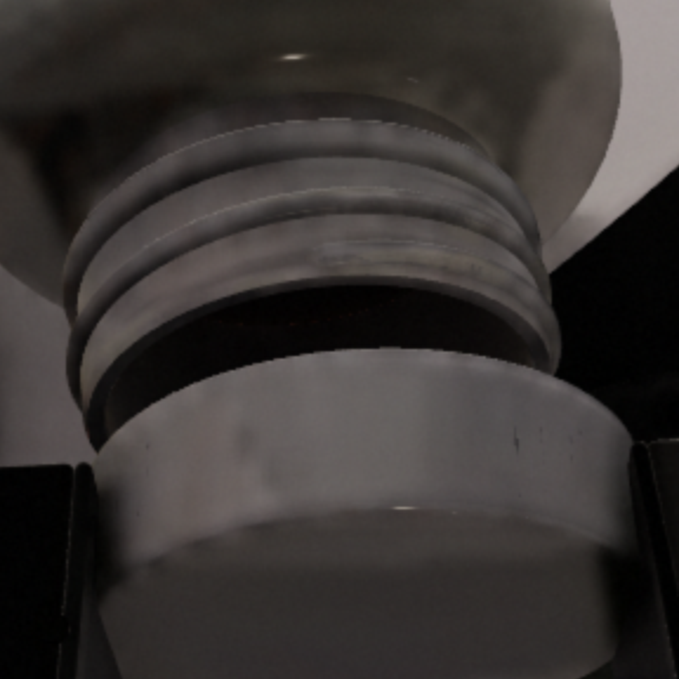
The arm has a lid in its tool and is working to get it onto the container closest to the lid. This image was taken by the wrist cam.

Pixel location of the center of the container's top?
(324, 406)
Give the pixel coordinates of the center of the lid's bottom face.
(365, 491)
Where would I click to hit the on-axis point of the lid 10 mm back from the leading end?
(372, 618)
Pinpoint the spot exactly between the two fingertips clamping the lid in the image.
(365, 529)
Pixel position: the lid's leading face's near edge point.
(347, 347)
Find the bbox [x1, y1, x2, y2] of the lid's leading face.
[87, 345, 636, 600]
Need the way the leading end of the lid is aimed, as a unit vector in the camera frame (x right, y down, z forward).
[-0.07, -0.86, 0.51]
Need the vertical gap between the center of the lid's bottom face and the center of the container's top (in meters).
0.0061 m
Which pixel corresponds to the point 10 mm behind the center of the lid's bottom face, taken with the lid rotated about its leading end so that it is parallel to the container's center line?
(383, 616)
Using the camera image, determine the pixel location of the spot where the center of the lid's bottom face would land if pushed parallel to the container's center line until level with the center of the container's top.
(354, 418)
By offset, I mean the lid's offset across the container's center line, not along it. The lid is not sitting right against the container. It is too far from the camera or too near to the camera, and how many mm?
Too far from the camera, by 2.4 mm.
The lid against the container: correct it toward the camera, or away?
toward the camera
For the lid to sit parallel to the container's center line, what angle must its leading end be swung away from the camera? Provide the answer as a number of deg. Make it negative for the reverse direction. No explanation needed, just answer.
0
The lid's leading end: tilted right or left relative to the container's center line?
right
